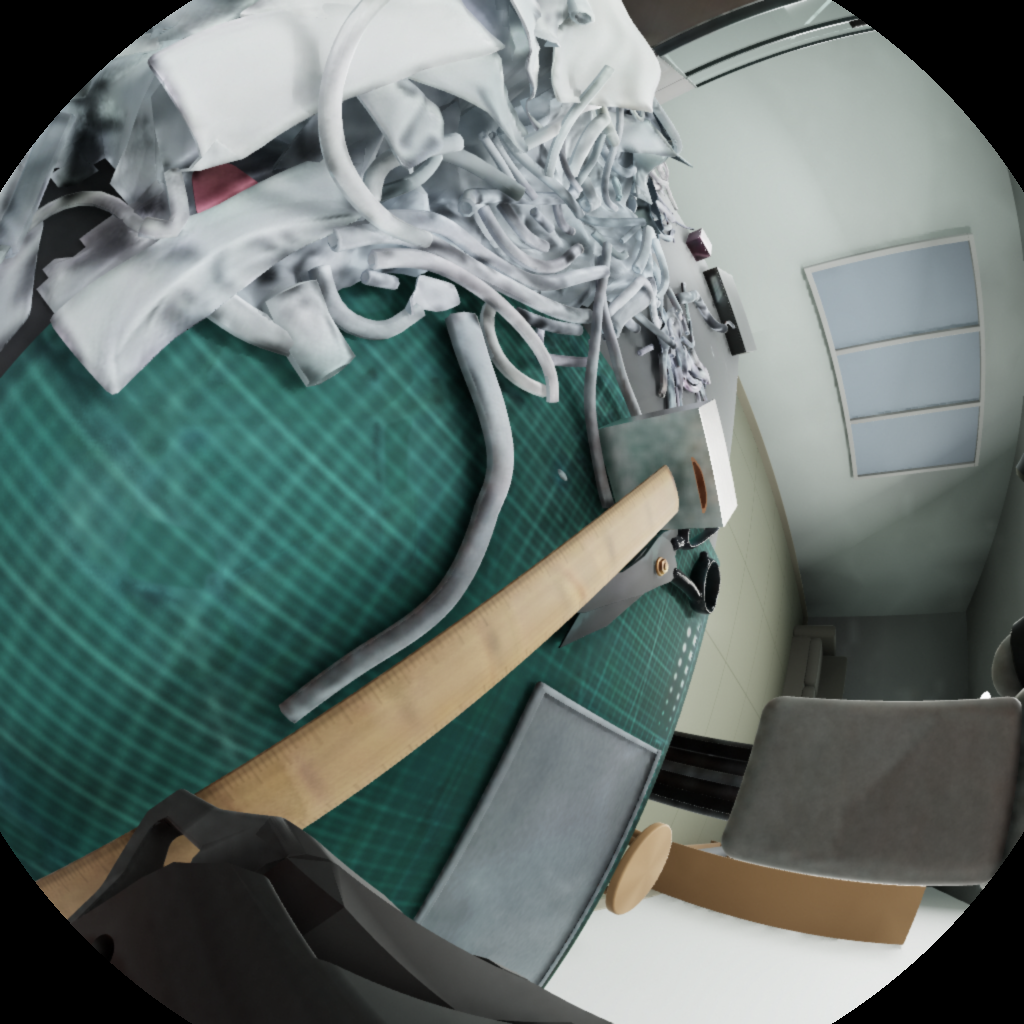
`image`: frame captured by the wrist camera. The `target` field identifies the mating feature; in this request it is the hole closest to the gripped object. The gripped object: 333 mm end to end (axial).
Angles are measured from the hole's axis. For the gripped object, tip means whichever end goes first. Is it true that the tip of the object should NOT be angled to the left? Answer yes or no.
no

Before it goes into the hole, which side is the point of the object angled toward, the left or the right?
It's angled toward the right.

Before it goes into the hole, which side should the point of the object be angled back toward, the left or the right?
It should be angled back toward the left.

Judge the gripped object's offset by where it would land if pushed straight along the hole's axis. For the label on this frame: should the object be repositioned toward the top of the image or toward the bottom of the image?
Bottom

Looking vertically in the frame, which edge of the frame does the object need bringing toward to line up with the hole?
The bottom edge

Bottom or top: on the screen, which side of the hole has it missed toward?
top

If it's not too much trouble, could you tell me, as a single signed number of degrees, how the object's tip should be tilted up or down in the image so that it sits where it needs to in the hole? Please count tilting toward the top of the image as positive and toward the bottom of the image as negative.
-3°

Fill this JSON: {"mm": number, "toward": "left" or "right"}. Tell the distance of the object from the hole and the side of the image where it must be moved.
{"mm": 10, "toward": "right"}

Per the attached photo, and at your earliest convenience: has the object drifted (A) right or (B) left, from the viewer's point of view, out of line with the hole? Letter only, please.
B

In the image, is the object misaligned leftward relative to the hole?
Yes
